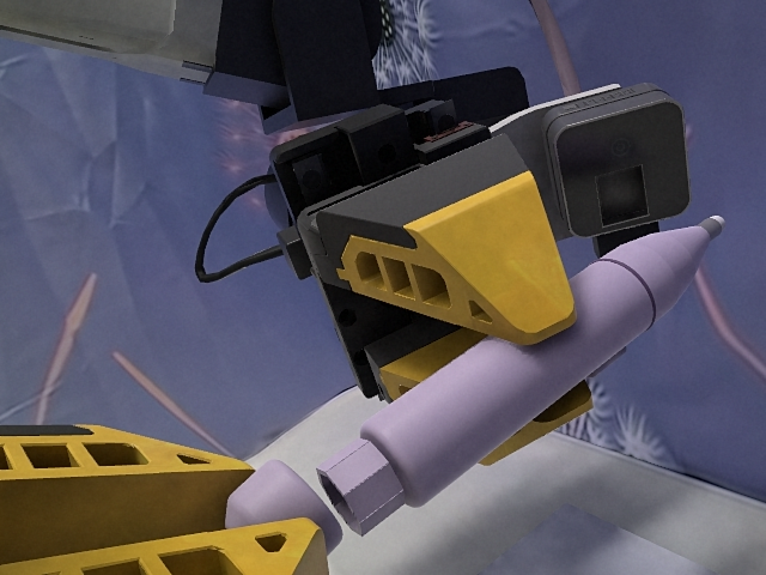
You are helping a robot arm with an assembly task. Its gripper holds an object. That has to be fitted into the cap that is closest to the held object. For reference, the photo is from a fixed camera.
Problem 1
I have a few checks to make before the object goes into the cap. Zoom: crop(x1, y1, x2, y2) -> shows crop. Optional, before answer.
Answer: crop(220, 195, 600, 575)
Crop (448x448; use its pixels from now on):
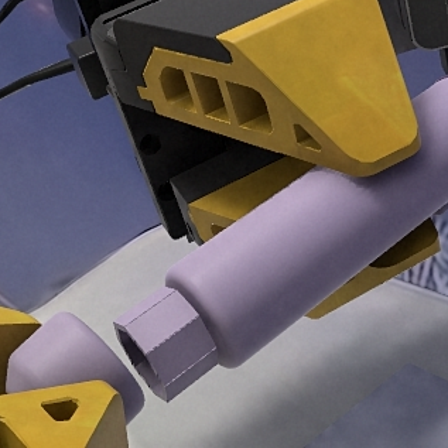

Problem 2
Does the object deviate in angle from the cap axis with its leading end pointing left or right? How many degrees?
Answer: Left, 9 degrees

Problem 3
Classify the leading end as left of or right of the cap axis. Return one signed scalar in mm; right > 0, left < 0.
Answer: +5.1

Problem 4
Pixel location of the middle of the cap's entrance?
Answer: [104, 354]

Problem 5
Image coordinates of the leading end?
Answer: [139, 361]

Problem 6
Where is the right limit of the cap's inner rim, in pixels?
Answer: [142, 395]

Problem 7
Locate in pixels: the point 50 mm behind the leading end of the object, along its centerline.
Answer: [341, 212]

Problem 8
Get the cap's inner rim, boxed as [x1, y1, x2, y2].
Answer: [68, 314, 142, 395]

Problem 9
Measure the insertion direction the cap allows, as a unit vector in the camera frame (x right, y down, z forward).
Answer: [-0.69, 0.60, -0.41]

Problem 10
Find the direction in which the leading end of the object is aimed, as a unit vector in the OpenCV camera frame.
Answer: [-0.79, 0.47, -0.39]

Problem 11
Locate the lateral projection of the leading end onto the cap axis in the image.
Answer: [123, 336]

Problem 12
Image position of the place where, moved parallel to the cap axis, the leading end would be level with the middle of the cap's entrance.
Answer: [121, 379]
